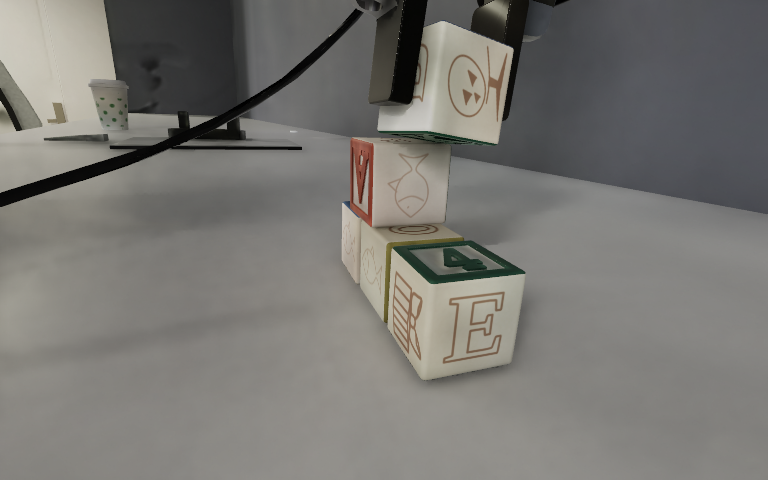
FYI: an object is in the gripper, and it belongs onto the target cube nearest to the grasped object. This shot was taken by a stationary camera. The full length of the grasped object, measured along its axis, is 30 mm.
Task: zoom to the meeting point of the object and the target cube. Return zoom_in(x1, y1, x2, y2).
zoom_in(340, 0, 620, 280)
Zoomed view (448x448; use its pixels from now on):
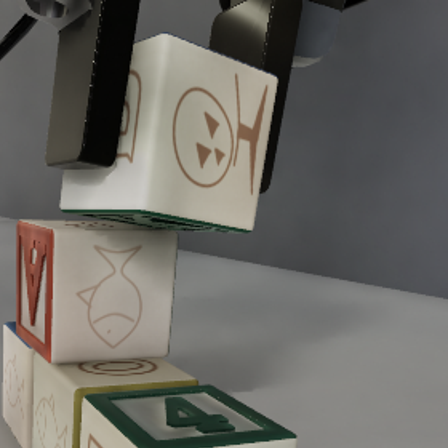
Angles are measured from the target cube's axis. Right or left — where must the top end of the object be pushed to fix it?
It must be pushed to the left.
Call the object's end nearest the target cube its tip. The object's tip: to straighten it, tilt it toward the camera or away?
Away, by 7°.
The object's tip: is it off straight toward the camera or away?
Toward, by 7°.
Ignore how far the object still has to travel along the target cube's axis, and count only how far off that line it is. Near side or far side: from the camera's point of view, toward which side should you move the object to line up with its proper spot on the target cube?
Near side
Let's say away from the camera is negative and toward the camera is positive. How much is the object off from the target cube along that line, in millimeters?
-2.0 mm
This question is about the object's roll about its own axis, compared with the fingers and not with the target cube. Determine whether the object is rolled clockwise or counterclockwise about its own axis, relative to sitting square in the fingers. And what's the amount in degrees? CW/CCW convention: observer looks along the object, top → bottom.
11° counterclockwise
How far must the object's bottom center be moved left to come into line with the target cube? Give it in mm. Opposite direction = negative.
+3.5
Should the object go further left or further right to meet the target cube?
left
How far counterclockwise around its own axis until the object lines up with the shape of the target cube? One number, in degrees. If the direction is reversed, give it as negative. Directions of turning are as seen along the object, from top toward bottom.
-12
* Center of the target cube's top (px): (125, 372)
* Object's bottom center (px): (152, 222)
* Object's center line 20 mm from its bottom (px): (167, 122)
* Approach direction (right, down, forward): [-0.04, 0.95, 0.31]
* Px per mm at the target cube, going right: 4.5
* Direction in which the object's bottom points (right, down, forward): [-0.12, 0.97, 0.19]
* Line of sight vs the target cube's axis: 73°
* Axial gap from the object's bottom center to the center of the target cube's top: 32.6 mm
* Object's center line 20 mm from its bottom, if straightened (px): (160, 120)
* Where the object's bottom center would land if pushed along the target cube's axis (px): (141, 371)
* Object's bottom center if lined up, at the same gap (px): (135, 222)
